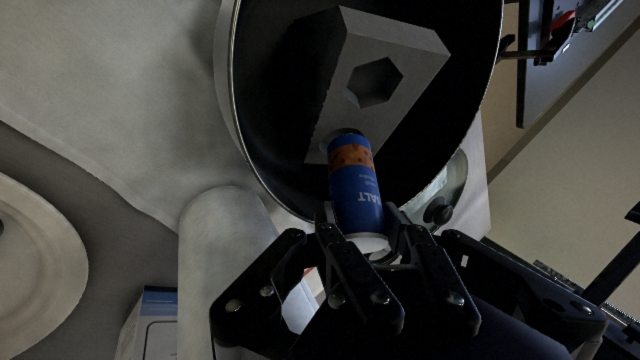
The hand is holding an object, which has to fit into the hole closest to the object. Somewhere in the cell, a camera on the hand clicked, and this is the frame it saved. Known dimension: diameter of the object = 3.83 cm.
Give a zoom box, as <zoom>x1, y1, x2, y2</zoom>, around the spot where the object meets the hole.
<zoom>260, 50, 460, 250</zoom>
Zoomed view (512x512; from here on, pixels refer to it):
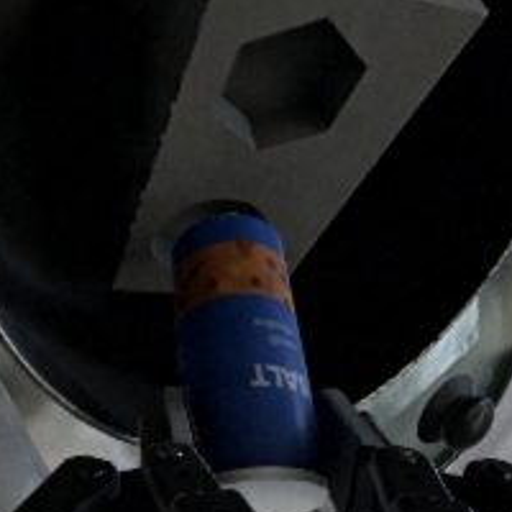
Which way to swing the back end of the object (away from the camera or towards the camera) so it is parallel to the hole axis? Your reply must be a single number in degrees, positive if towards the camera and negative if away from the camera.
-5
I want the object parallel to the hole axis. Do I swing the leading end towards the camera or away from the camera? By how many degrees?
towards, 5°
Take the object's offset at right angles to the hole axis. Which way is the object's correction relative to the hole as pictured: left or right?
Left
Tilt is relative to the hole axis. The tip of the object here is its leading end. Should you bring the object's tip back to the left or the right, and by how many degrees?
The left, 4°
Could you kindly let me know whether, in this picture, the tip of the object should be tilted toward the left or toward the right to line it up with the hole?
The tip should be tilted toward the left.
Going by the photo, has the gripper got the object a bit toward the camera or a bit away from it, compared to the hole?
A bit toward the camera, 9 mm.
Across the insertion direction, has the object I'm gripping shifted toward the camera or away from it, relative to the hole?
It has shifted toward the camera.
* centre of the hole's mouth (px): [210, 240]
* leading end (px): [225, 252]
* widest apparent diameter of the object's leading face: 110 px
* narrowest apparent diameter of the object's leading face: 72 px
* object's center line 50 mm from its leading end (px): [241, 375]
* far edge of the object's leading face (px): [232, 284]
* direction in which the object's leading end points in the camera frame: [-0.02, -0.83, 0.55]
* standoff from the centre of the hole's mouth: 13 mm
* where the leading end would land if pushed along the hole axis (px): [219, 223]
